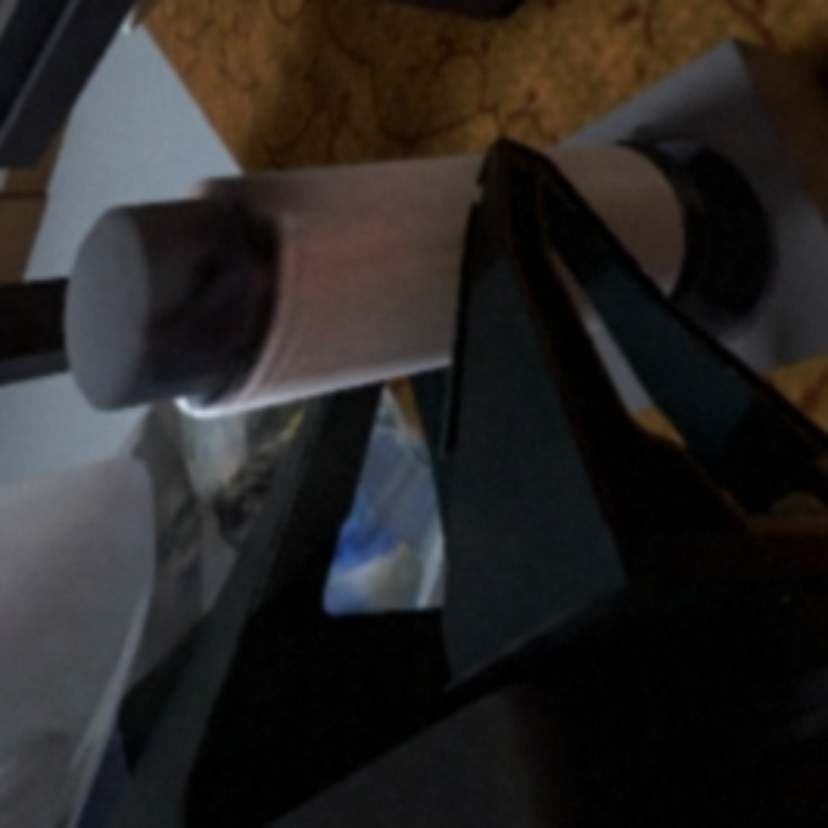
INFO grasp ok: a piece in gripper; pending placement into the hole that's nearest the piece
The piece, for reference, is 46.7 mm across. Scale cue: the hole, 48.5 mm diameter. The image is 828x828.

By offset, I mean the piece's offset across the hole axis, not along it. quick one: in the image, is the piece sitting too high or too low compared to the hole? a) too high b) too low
a
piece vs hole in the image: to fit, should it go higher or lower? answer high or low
low
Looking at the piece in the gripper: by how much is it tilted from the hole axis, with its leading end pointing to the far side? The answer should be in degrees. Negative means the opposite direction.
5
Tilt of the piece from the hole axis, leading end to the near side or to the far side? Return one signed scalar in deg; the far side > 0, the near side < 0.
5
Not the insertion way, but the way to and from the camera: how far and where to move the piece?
14 mm closer to the camera
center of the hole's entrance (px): (678, 237)
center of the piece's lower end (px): (627, 228)
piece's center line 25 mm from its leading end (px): (575, 236)
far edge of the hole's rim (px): (602, 250)
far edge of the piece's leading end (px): (556, 241)
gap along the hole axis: 2 mm
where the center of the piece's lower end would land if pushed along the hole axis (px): (631, 227)
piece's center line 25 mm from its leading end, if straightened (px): (568, 237)
